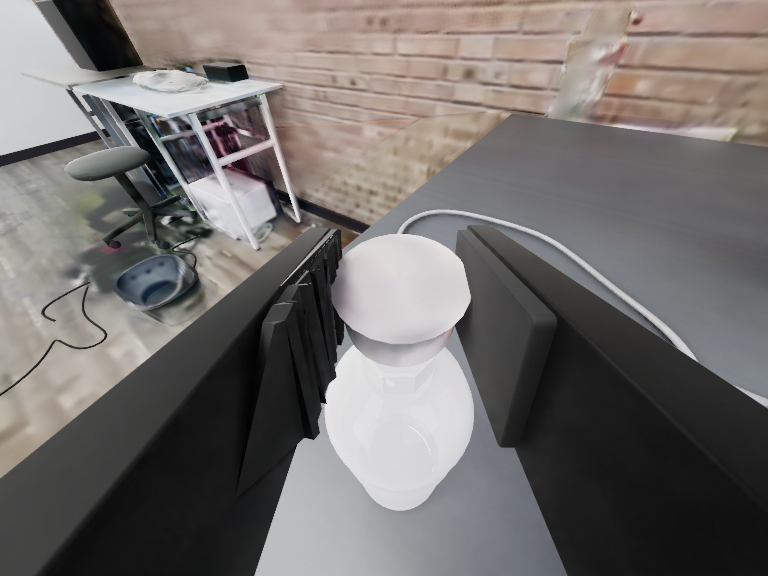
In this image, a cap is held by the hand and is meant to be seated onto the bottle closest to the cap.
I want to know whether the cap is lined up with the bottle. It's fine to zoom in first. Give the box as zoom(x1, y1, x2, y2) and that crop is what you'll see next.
zoom(310, 230, 490, 410)
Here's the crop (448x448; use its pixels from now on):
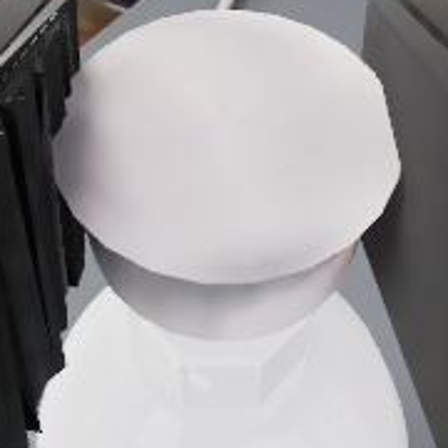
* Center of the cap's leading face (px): [221, 213]
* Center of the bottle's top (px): [218, 279]
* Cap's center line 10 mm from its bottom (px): [222, 163]
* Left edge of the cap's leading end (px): [90, 212]
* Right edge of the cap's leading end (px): [356, 214]
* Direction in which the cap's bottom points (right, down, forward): [0.03, 0.62, 0.79]
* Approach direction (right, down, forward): [0.04, 0.68, 0.74]
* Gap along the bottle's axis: 0.0155 m
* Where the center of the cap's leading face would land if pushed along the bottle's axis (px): [221, 282]
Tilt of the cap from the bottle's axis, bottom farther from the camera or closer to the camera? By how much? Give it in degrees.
4° farther
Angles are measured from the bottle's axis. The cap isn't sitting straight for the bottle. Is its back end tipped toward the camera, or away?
Toward
